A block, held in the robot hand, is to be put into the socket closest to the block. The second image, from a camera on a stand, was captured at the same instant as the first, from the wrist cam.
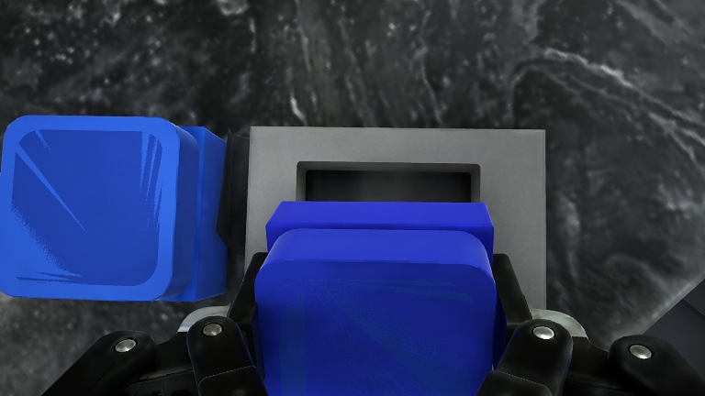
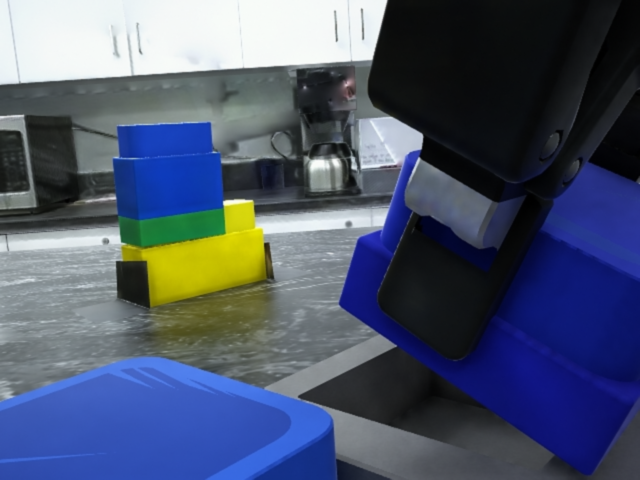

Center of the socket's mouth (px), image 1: [386, 254]
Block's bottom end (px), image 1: [382, 294]
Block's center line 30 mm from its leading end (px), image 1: [376, 347]
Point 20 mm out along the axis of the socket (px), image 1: [385, 254]
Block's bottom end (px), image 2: [512, 333]
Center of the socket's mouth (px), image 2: [469, 381]
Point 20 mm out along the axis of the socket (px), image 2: [467, 308]
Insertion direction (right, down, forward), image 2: [0.06, 0.98, 0.16]
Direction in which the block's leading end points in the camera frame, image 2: [-0.23, 0.86, 0.45]
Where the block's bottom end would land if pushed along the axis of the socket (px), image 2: [513, 393]
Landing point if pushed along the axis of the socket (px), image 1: [382, 290]

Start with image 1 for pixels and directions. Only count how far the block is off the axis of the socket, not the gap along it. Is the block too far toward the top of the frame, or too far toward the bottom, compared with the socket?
Too far toward the bottom

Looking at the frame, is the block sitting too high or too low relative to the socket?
Too low

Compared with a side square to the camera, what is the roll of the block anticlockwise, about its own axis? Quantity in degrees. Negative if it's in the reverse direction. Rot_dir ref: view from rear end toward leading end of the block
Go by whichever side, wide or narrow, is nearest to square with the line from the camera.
6.1

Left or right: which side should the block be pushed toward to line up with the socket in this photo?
right

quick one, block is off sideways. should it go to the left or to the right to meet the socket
to the right

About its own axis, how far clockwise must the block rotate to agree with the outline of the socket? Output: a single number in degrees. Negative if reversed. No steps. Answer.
1.0

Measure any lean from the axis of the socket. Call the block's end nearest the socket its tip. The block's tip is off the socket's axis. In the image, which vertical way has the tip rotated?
Up

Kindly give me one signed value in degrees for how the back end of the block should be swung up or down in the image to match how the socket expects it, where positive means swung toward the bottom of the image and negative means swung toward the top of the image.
-24.4°

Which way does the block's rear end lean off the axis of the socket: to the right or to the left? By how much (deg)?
Left, 2.6 degrees

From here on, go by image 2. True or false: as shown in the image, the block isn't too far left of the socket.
True

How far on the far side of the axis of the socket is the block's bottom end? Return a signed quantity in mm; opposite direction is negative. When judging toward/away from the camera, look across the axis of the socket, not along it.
-6.7

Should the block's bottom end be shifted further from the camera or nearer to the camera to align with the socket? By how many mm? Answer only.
Further, 6.7 mm

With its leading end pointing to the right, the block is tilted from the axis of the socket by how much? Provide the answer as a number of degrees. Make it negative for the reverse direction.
-20.6

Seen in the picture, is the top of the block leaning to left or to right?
right

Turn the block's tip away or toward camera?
toward

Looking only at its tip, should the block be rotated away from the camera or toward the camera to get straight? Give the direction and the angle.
Toward the camera, 13.6°
